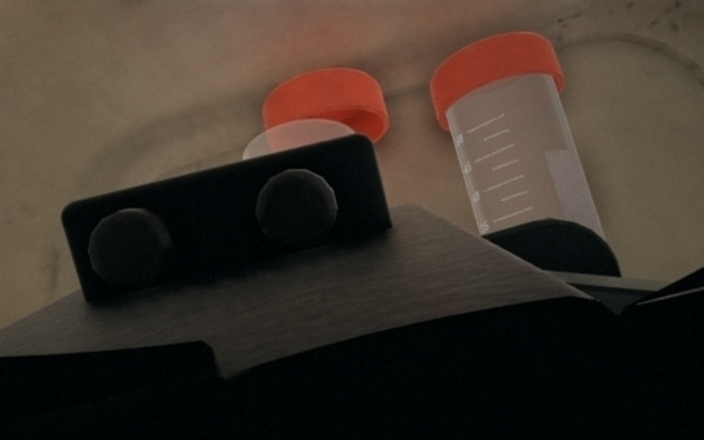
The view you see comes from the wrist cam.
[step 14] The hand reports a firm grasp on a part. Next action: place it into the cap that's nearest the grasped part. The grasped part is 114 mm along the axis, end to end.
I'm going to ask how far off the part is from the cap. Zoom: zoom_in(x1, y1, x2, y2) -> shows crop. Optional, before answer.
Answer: zoom_in(120, 0, 450, 330)
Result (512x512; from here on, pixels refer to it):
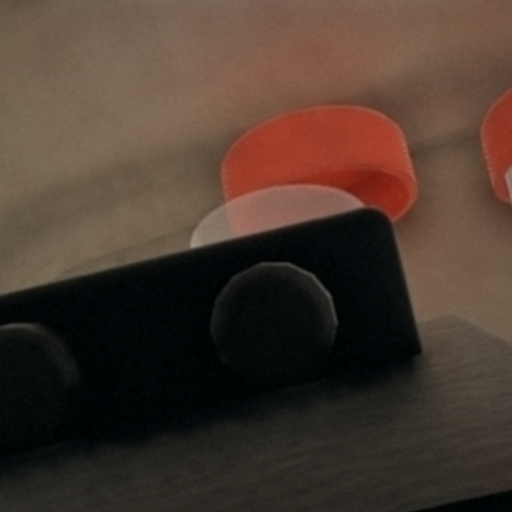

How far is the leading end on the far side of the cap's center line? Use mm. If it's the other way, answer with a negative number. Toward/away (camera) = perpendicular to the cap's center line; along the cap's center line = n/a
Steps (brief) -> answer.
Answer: Leading end at x=281, y=236, cap at x=324, y=212
Gap along the axis ≈ 8.8 mm
Pushed straight in, it lands at x=272, y=189
Its miss has a component of 32.7 px closer to the camera
Scale that way ≈ 2.44 px/mm
Offset = 32.7 / 2.44 = 13.4 mm
So: -13.4

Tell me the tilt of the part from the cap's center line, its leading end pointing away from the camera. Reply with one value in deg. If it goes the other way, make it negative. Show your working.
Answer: If it were straight, the part would be seen about 67° from end-on
It's seen about 60° from end-on
Its rear end leans 67 - 60 = 7° closer to the camera, so its leading end points farther from the camera
So: 7

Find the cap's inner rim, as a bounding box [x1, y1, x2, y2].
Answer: [238, 168, 409, 248]

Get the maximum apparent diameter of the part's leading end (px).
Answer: 181 px

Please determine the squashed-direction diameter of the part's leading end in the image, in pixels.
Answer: 92 px

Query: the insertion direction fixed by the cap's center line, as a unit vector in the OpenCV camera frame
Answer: [-0.21, -0.94, 0.27]

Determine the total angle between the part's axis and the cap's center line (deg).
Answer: 7°
